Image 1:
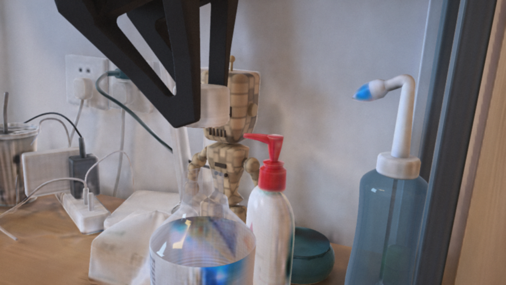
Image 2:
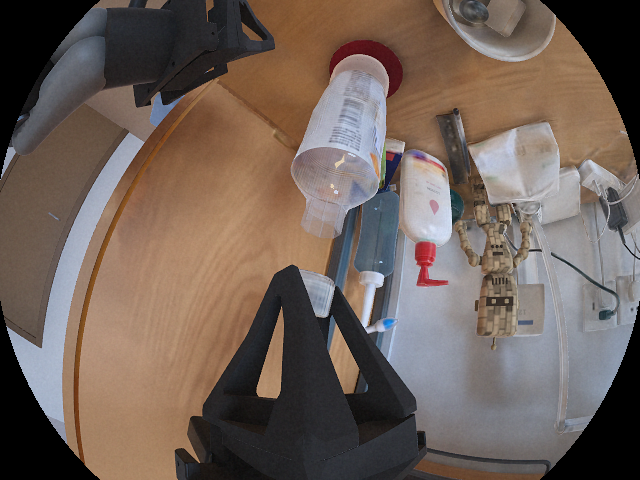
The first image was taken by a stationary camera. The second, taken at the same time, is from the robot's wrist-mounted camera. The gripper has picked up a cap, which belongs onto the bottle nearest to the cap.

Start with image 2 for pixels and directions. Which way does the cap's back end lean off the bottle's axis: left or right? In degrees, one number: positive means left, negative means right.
-1
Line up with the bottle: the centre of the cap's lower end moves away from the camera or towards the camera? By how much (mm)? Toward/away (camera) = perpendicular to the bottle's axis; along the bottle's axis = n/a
away, 1.6 mm
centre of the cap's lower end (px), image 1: (201, 123)
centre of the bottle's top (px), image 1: (202, 175)
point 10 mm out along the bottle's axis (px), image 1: (203, 157)
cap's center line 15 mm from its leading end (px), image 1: (201, 94)
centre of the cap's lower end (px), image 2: (308, 276)
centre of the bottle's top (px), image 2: (320, 229)
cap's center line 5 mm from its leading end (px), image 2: (306, 285)
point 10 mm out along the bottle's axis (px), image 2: (316, 245)
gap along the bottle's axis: 28.5 mm
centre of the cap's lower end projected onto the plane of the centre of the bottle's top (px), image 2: (321, 228)
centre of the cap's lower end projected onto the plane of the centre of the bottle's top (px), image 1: (199, 175)
